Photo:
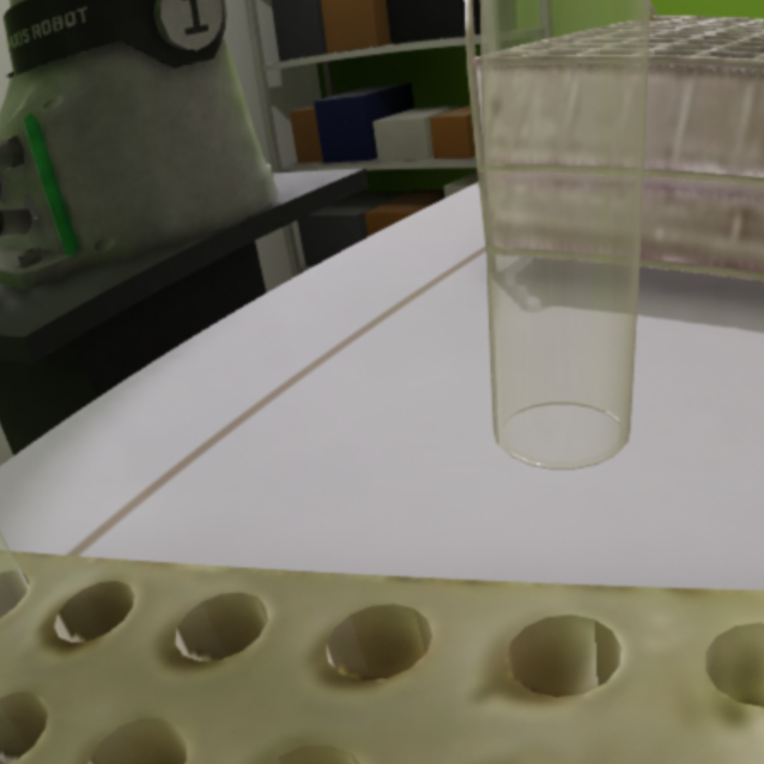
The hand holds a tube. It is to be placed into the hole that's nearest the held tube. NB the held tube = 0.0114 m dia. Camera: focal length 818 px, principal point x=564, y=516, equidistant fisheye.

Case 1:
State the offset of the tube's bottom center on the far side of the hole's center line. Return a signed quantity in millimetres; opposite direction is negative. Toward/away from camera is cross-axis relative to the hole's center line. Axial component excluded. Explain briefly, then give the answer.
Bottom at x=561, y=434, hole at x=564, y=653
Gap along the axis ≈ 28.2 mm
Pushed straight in, it lands at x=579, y=670
Its miss has a component of 17.5 px nearer to the camera
Scale that way ≈ 6.79 px/mm
Offset = 17.5 / 6.79 = 2.6 mm
=> -2.6

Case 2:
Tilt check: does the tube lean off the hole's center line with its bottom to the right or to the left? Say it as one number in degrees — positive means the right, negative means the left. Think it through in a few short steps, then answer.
Bottom at x=561, y=434
30 mm back along its center line: x=564, y=63
If it were straight, that would be at x=534, y=63
The difference has a component of 30.2 px to the right
At about 14.64 px/mm, that's 30.2 / 14.64 = 2.1 mm
Its rear end leans asin(2.1 / 30) = 4° that way, so its bottom points to the left
=> -4

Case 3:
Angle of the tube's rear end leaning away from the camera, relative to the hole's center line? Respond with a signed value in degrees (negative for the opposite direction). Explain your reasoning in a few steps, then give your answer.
If it were straight, the tube would be seen about 60° from end-on
It's seen about 59° from end-on
Its rear end leans 60 - 59 = 1° nearer to the camera, so its bottom points further from the camera
=> -1

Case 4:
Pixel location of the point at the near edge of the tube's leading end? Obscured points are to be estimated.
x=565, y=472

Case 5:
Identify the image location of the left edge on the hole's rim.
x=506, y=658

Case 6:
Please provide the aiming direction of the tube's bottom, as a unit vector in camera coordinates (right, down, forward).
[-0.01, 0.80, 0.60]
